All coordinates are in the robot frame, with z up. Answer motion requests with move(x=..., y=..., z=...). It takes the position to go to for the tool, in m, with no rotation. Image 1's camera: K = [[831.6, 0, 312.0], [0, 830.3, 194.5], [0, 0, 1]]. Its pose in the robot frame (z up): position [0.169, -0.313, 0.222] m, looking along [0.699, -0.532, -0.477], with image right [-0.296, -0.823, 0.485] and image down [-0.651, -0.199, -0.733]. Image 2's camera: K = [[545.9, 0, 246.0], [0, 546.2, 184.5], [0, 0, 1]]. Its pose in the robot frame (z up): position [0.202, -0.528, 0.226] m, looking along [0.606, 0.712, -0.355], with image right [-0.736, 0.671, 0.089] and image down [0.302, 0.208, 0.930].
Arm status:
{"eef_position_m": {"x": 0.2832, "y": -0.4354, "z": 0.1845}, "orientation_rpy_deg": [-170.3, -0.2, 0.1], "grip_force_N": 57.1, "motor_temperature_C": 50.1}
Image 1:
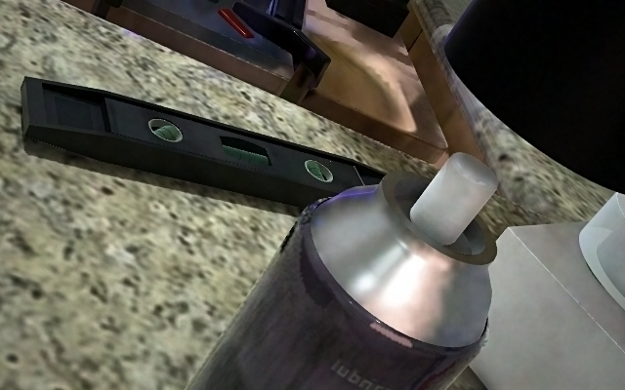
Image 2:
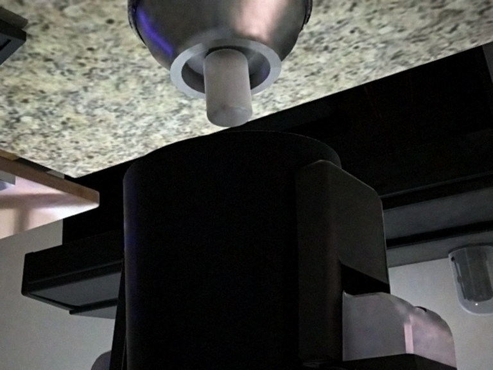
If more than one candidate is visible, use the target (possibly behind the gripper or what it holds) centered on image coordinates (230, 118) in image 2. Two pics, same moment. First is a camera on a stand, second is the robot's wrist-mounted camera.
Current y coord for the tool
-0.4354

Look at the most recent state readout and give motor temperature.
50.1 C
